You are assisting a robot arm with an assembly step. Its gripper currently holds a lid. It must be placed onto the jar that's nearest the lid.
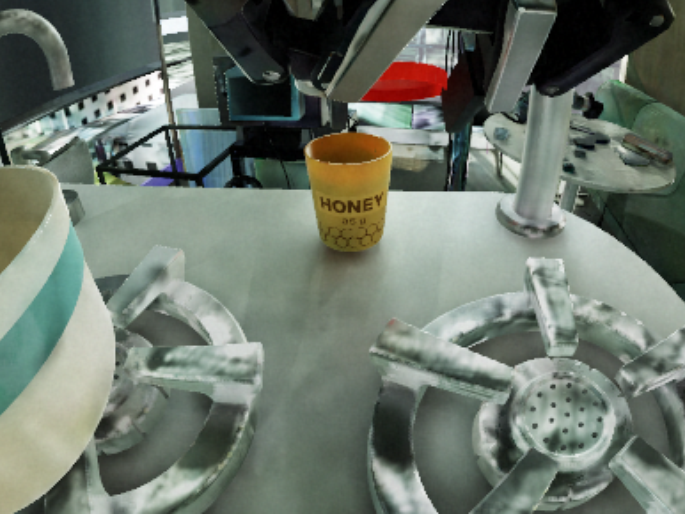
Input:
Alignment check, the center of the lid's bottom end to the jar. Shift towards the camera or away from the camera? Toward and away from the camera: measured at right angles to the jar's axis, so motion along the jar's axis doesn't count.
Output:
away

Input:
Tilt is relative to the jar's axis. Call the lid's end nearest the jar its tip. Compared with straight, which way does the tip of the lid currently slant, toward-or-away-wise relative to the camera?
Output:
Toward the camera

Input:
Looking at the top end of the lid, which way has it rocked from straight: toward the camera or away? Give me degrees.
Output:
Away from the camera, 25°

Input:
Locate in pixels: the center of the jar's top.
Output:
x=348, y=146

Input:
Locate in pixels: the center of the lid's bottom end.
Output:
x=394, y=92

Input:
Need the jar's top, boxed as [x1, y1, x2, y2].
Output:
[303, 131, 392, 164]

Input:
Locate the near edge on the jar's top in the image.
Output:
x=345, y=165

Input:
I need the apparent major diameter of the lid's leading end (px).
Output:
109 px

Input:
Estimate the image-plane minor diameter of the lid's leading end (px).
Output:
23 px

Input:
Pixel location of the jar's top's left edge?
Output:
x=303, y=146

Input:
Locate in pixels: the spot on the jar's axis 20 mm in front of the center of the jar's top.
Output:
x=346, y=108

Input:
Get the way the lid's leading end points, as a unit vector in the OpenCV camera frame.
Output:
[0.02, 1.00, 0.00]

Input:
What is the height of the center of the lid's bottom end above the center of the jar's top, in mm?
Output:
30.0 mm

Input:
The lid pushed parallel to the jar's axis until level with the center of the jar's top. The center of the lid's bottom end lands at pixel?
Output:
x=393, y=152
